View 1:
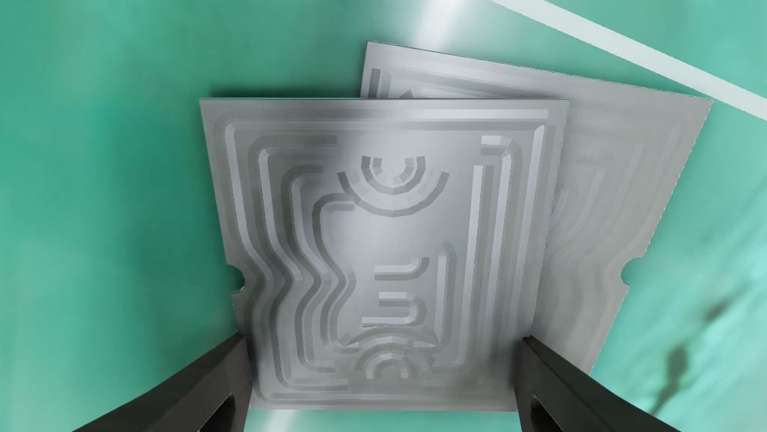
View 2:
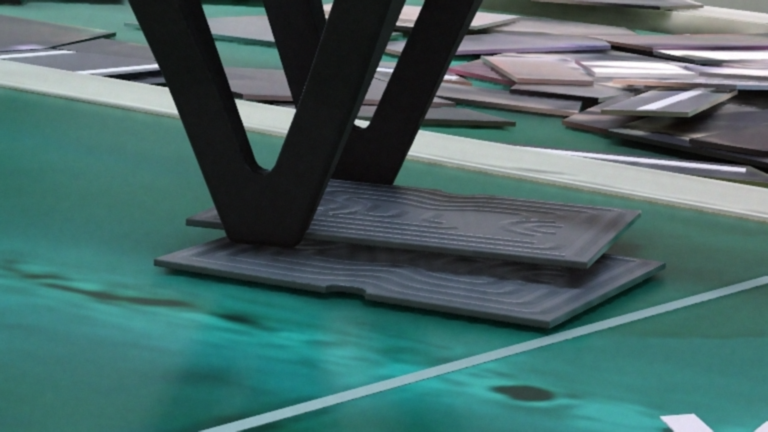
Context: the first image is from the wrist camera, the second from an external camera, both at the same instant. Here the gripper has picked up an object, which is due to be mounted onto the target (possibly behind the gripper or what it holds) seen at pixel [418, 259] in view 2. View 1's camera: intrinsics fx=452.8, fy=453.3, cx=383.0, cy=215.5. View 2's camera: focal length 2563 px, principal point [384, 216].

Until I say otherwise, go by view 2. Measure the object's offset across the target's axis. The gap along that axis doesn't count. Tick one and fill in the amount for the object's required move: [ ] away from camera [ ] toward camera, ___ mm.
Toward camera, 25.3 mm
